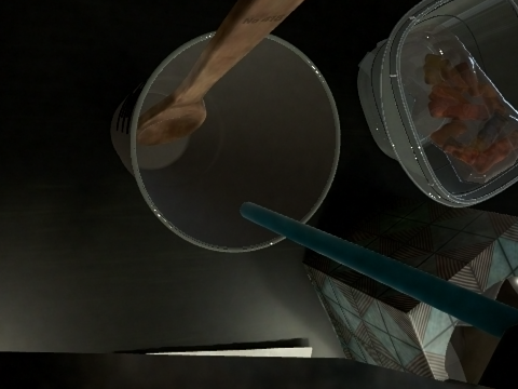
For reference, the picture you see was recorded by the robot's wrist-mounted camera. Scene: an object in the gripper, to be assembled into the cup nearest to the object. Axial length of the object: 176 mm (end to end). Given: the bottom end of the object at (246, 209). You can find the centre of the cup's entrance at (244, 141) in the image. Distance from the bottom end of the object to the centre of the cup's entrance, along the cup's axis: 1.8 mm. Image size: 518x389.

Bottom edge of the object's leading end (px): (244, 217)
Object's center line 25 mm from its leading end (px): (272, 220)
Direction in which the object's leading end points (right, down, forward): [-0.41, -0.04, 0.91]
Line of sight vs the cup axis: 23 deg
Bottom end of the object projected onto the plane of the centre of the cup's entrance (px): (245, 208)
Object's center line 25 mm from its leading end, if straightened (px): (271, 219)
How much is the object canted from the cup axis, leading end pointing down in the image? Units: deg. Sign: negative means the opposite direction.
-1
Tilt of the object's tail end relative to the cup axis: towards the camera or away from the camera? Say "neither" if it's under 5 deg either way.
neither
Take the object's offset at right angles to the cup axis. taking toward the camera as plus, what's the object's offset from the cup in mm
-8.5 mm
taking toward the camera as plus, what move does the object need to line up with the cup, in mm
+8.5 mm
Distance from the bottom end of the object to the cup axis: 0.0295 m
